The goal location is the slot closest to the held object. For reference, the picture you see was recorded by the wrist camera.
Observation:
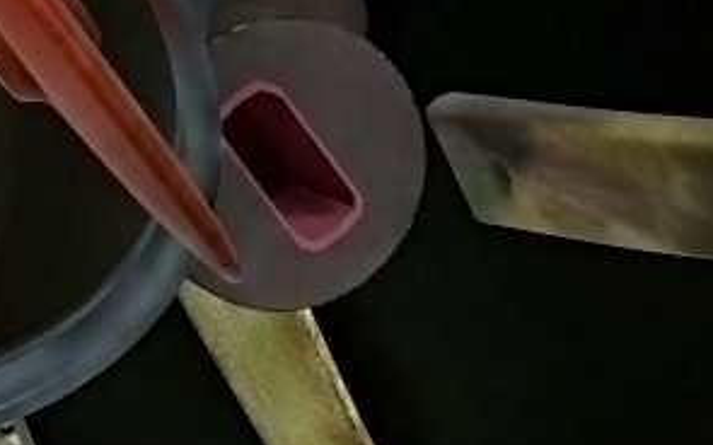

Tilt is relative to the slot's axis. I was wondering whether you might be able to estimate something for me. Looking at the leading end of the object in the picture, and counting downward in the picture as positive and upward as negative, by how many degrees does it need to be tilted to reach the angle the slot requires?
-4.5°
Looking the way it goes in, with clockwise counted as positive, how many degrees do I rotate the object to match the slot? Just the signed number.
-11.1
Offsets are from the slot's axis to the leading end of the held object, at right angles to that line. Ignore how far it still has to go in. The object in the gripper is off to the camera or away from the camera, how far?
Away from the camera, 21.4 mm.
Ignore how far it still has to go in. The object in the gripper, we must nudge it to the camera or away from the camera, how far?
To the camera, 21.4 mm.
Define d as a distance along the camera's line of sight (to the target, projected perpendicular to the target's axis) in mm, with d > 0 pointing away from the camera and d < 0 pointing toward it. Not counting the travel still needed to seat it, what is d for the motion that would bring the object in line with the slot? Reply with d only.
-21.4
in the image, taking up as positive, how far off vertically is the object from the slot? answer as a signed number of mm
+11.7 mm
